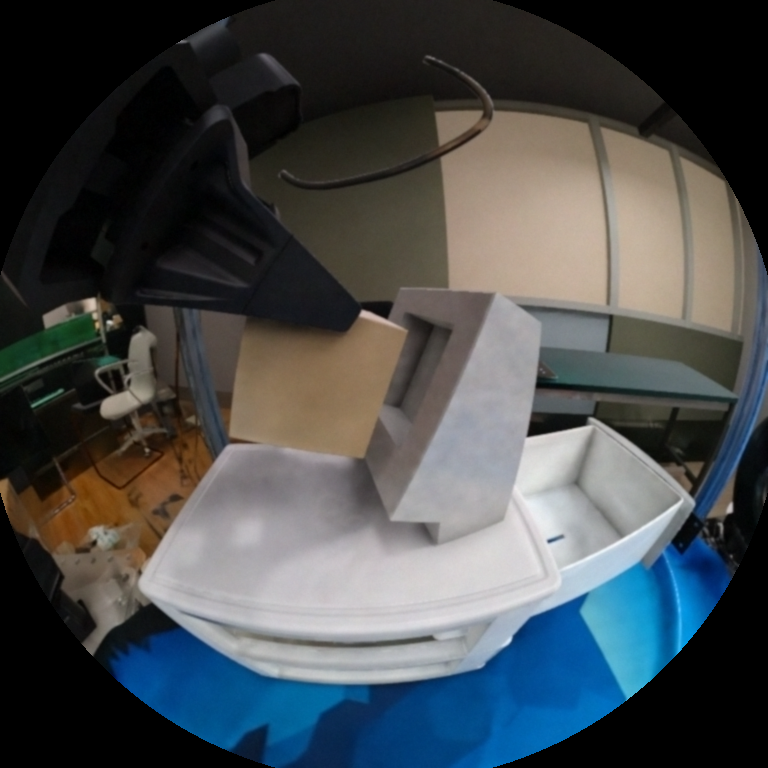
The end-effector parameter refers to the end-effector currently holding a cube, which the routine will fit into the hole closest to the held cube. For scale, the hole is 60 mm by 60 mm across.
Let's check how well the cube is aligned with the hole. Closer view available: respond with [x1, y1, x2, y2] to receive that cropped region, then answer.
[180, 250, 490, 560]
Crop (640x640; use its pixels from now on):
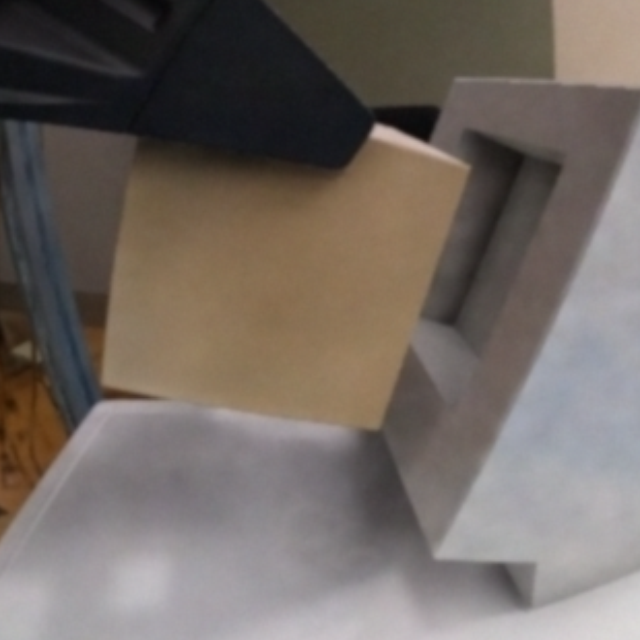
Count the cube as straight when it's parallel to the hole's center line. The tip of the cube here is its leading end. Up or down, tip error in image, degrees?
Up 4°
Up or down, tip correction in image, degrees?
Down 4°
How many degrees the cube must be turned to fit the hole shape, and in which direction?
2° counterclockwise
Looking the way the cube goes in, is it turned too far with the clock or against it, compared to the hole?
With it
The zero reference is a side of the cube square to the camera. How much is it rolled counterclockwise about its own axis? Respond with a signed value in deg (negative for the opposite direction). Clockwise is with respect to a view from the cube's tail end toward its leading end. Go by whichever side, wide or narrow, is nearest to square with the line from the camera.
-16
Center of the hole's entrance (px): (460,249)
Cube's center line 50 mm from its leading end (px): (180,213)
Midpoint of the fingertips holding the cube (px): (337,130)
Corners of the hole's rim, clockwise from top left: (464,127), (568,153), (453,415), (391,310)
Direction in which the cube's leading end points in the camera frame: [0.91, 0.20, 0.37]
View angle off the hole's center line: 66°
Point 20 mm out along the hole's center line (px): (387,224)
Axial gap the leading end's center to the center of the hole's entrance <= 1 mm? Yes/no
No
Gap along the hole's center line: 16.9 mm
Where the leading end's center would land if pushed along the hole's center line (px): (448,279)
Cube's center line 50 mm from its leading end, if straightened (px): (185,198)
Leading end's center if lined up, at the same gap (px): (399,228)
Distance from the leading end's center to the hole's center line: 8.4 mm
